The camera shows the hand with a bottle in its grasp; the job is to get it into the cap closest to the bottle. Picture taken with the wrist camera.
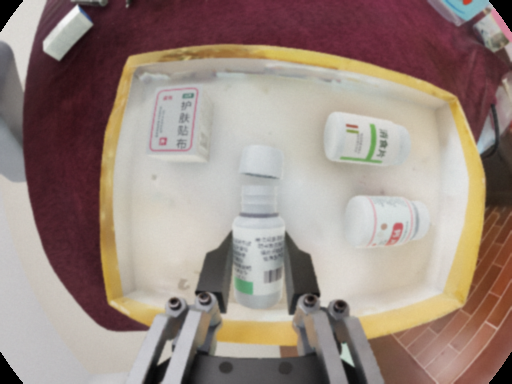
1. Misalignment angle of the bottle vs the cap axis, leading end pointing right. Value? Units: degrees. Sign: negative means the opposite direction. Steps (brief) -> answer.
Leading end at [259, 186]
50 mm back along its center line: [258, 262]
If it were straight, that would be at [248, 261]
The difference has a component of 9.7 px right
At about 1.52 px/mm, that's 9.7 / 1.52 = 6.4 mm
Its tail end leans asin(6.4 / 50) = 7° that way, so its leading end points left
So: -7
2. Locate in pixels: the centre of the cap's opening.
[260, 175]
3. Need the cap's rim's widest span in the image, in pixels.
40 px
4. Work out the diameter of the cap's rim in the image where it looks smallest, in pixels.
3 px
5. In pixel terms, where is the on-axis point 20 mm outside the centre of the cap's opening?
[256, 207]
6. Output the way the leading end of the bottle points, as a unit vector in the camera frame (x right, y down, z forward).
[0.01, -1.00, 0.00]
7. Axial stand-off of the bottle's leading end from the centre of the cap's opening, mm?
6.5 mm
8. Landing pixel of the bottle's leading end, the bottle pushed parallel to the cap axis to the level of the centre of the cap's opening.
[260, 175]
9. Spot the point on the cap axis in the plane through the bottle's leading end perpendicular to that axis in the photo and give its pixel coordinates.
[259, 186]
